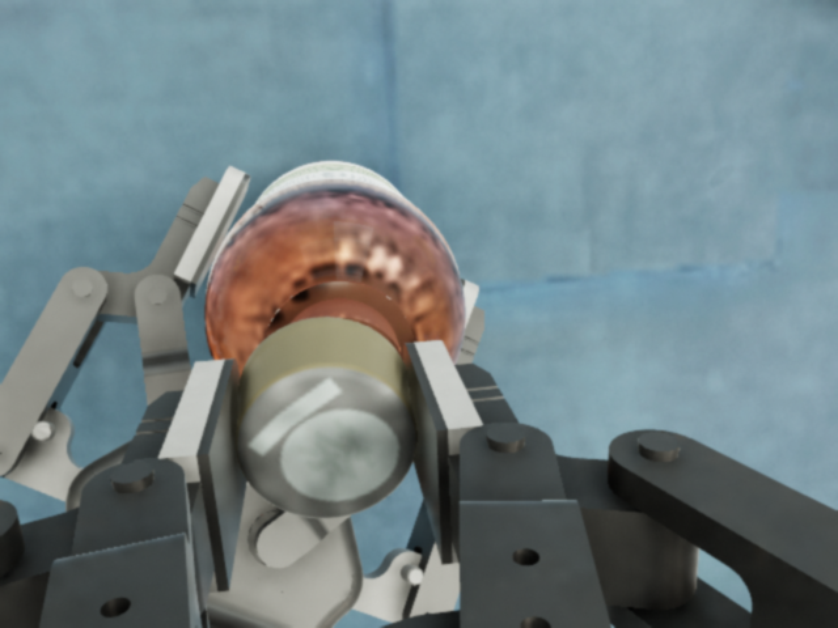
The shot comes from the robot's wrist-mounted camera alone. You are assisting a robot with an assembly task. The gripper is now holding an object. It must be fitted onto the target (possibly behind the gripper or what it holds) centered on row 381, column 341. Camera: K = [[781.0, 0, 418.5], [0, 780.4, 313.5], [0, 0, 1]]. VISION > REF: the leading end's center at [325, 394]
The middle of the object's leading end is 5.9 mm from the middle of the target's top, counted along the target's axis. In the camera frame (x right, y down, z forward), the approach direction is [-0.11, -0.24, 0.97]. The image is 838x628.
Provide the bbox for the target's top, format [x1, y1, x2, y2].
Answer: [274, 317, 407, 443]
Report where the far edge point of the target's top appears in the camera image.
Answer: [342, 444]
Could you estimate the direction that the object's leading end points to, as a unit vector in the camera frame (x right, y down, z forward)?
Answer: [-0.13, -0.39, 0.91]
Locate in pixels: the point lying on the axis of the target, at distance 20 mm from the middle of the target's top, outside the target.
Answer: [343, 420]
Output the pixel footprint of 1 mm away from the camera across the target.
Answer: 5.0
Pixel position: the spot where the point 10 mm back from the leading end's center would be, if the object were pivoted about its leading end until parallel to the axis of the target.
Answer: [325, 414]
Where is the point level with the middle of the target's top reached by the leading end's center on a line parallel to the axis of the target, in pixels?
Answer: [325, 383]
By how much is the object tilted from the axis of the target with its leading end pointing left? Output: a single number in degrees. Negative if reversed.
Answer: 1
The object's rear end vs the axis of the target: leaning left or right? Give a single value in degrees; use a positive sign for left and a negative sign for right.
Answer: -1
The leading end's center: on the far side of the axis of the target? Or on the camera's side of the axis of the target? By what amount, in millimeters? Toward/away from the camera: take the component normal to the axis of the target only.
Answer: 0.3 mm to the far side
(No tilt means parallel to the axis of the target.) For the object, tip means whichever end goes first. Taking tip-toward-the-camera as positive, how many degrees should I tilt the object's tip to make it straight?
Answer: -10 degrees
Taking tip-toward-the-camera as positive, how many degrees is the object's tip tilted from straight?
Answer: 10 degrees
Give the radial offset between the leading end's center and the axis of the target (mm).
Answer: 3.1
